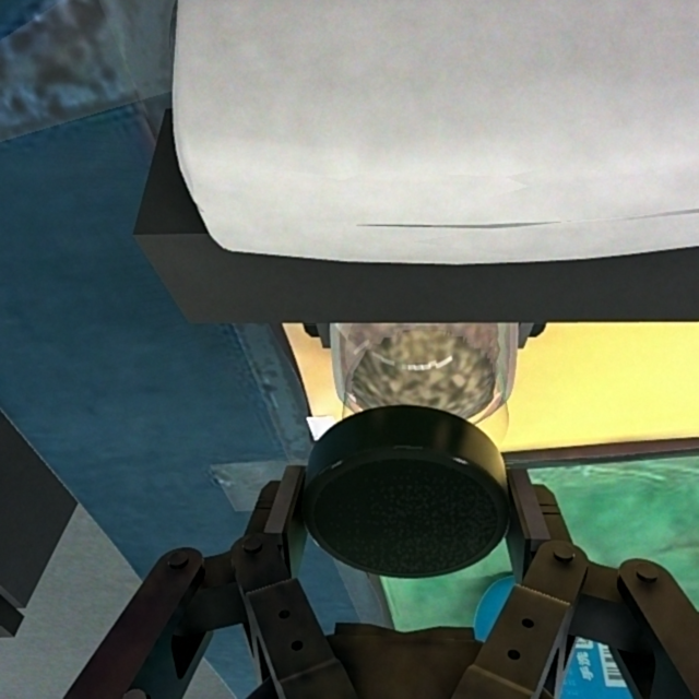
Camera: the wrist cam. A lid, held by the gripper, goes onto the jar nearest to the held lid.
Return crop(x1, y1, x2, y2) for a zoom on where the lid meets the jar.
crop(270, 340, 540, 610)
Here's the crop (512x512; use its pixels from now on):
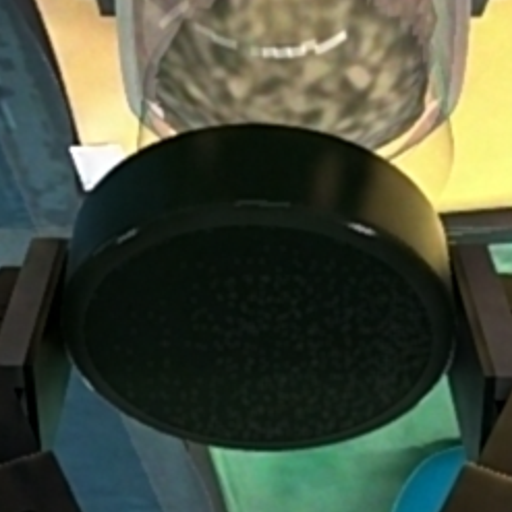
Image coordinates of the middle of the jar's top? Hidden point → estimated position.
(291, 120)
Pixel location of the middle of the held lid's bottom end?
(256, 257)
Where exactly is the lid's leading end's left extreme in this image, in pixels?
(73, 255)
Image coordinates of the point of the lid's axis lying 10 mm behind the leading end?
(255, 302)
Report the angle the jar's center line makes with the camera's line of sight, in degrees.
45
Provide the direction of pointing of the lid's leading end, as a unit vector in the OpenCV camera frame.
[0.08, -0.60, 0.80]
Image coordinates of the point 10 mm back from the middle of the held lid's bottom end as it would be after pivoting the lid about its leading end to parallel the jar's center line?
(255, 304)
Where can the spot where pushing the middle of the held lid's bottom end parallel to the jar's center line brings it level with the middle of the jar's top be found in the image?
(256, 121)
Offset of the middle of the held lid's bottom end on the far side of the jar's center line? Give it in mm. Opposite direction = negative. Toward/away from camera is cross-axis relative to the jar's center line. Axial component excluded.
0.4
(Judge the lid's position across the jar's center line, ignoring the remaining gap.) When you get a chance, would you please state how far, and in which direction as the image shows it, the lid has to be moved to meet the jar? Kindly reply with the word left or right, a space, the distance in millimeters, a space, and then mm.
right 6.9 mm
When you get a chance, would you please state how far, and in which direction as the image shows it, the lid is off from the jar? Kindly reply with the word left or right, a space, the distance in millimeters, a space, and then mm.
left 6.9 mm
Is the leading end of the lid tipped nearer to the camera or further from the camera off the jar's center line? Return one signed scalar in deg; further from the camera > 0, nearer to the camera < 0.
3
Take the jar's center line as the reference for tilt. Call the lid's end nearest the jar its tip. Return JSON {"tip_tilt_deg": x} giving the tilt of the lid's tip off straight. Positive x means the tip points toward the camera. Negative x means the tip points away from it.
{"tip_tilt_deg": -3}
